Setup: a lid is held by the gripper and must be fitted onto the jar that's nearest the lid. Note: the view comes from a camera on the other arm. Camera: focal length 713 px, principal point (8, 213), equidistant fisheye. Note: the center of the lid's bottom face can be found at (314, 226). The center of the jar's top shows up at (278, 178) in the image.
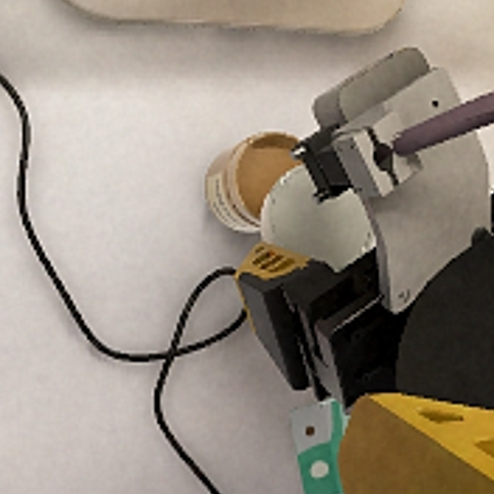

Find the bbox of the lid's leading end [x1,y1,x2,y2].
[259, 172, 366, 282]
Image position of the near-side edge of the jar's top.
(233, 186)
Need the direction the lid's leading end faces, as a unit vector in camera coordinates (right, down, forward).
[0.14, 0.27, 0.95]
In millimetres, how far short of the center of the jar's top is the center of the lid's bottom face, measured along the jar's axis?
Hard to tell at this size: about 0 to 32 mm. A closer look would help.
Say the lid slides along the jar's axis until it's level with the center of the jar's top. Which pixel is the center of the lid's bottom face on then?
(296, 227)
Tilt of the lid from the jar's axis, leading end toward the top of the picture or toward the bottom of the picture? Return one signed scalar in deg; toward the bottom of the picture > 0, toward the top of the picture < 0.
+14
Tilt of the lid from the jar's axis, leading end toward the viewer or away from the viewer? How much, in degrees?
Away, 5°
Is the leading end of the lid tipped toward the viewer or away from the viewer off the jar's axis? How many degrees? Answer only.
Away, 5°
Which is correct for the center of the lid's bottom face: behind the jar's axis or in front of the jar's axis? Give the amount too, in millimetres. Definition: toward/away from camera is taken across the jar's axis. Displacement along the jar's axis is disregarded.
Behind, 5.2 mm
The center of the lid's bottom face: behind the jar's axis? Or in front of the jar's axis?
Behind
